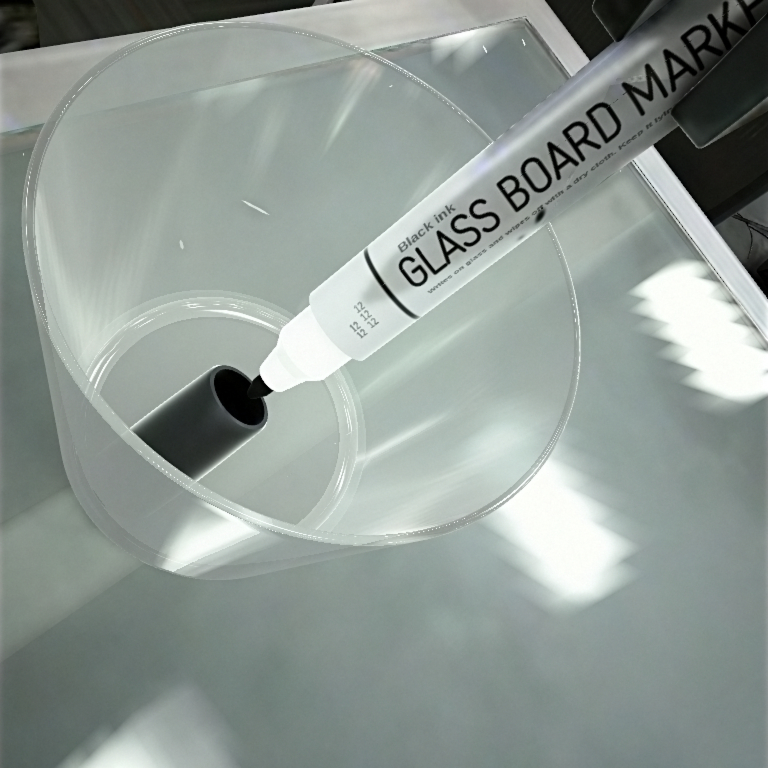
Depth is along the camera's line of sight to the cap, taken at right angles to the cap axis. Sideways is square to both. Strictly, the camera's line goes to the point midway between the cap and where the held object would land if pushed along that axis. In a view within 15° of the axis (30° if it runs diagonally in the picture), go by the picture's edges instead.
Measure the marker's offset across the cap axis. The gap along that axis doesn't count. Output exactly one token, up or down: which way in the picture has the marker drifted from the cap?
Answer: down
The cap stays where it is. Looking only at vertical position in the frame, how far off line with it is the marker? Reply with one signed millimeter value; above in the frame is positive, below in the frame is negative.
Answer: -1.0 mm
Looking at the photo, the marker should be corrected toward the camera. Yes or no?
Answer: No
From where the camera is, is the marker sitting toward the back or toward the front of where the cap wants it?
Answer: front
